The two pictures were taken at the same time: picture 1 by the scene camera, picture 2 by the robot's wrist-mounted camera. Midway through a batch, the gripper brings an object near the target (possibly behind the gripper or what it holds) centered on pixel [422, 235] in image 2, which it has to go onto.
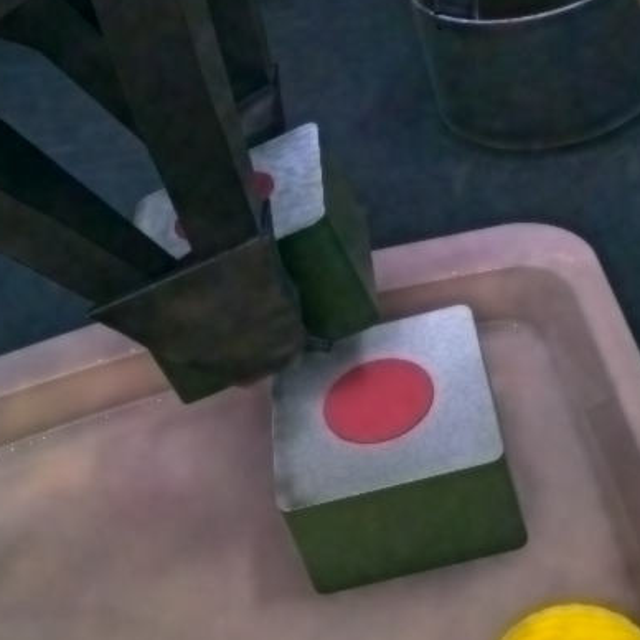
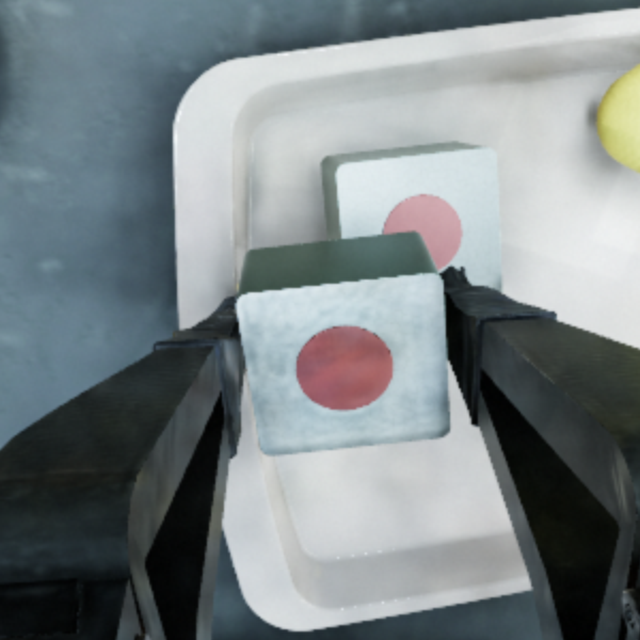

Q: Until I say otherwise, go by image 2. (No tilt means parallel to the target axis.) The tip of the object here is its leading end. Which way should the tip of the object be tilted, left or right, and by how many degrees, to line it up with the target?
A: Left, 7 degrees
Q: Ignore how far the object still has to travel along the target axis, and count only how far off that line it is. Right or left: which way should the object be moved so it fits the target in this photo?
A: right
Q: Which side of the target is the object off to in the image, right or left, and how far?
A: Left, 19.8 mm
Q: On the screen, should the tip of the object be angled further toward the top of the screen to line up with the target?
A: No
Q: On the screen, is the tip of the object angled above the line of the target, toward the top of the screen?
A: Yes
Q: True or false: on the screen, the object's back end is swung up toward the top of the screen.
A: False
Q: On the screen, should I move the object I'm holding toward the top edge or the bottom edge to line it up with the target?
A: top
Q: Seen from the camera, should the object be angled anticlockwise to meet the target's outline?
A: No
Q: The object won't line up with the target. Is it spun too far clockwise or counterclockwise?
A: It's spun 2° too far counterclockwise.
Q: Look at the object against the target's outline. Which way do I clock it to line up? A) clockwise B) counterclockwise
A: A
